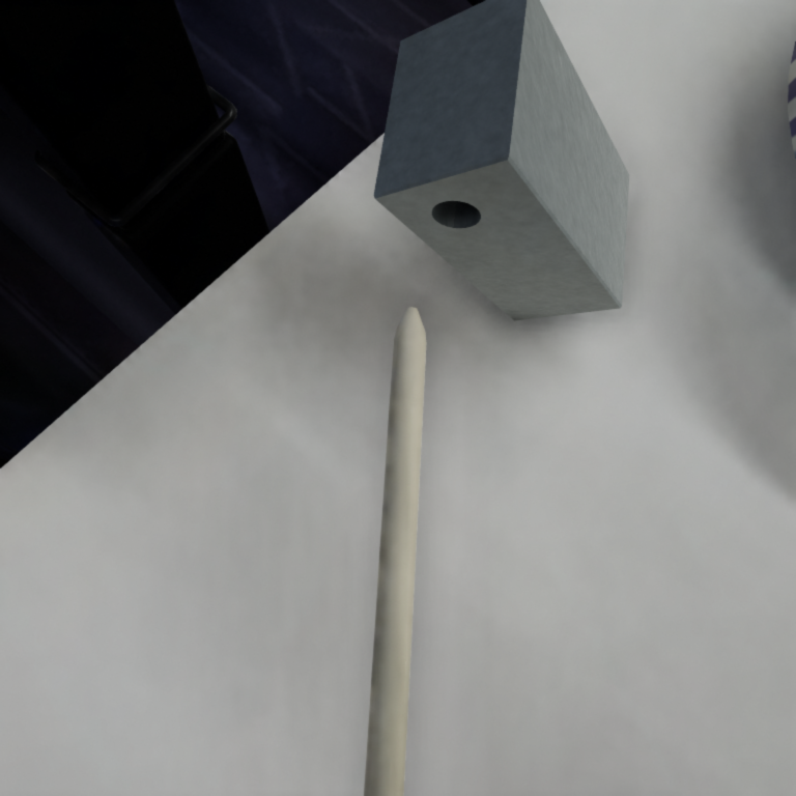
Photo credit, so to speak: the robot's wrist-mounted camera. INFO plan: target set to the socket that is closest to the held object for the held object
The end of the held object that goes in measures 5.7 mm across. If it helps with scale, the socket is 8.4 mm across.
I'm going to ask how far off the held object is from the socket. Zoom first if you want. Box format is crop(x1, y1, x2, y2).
crop(230, 130, 610, 510)
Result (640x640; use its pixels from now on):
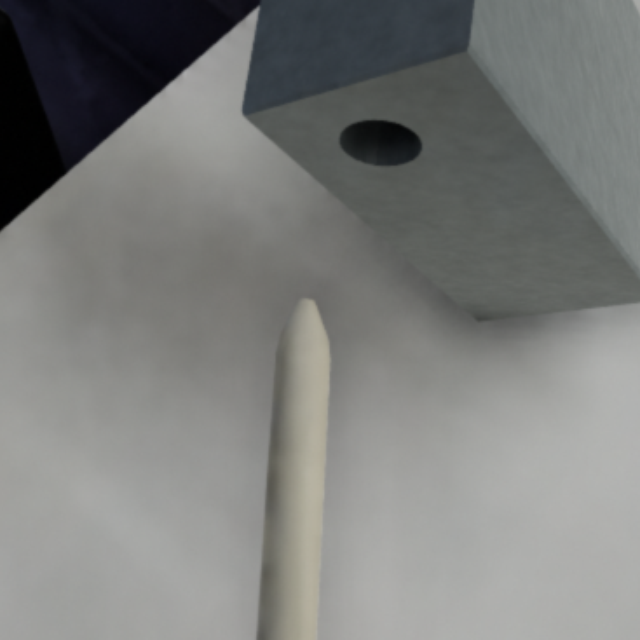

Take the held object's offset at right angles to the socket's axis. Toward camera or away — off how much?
4.5 mm away from the camera.

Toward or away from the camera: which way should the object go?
Toward the camera

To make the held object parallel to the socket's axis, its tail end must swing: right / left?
left

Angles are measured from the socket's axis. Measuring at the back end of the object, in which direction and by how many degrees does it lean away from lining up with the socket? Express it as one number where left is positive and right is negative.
-4.8°
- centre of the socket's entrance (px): (380, 143)
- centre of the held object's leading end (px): (305, 302)
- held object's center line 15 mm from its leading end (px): (297, 444)
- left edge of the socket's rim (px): (338, 138)
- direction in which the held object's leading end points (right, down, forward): [0.06, -0.97, 0.24]
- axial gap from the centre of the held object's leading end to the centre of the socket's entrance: 1.64 cm
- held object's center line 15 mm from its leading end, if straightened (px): (284, 442)
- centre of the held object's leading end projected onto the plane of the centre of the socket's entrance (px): (326, 160)
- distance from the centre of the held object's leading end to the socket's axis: 0.69 cm
